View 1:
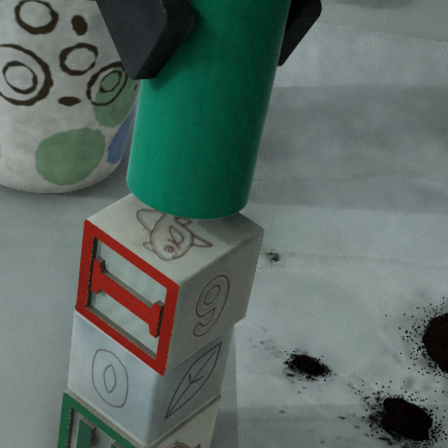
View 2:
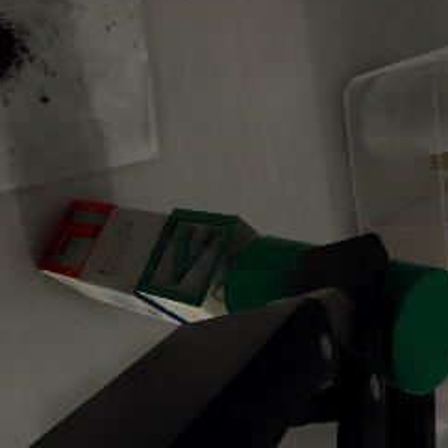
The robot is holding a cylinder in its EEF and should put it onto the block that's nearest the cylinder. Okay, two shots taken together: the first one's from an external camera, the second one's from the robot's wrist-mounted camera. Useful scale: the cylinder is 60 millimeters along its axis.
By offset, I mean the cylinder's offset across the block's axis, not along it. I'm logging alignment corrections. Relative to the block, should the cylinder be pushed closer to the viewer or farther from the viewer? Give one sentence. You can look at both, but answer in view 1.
It should be pushed closer to the viewer.
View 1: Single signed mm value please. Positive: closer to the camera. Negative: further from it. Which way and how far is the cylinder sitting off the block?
-3
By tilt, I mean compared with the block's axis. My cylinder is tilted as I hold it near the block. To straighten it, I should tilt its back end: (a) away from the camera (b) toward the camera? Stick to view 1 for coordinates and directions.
b
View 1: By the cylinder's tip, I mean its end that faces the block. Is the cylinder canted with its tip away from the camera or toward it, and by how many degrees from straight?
Tip toward the camera, 10.2°
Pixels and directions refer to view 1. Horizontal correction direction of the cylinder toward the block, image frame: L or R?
L
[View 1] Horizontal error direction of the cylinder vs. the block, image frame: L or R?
R
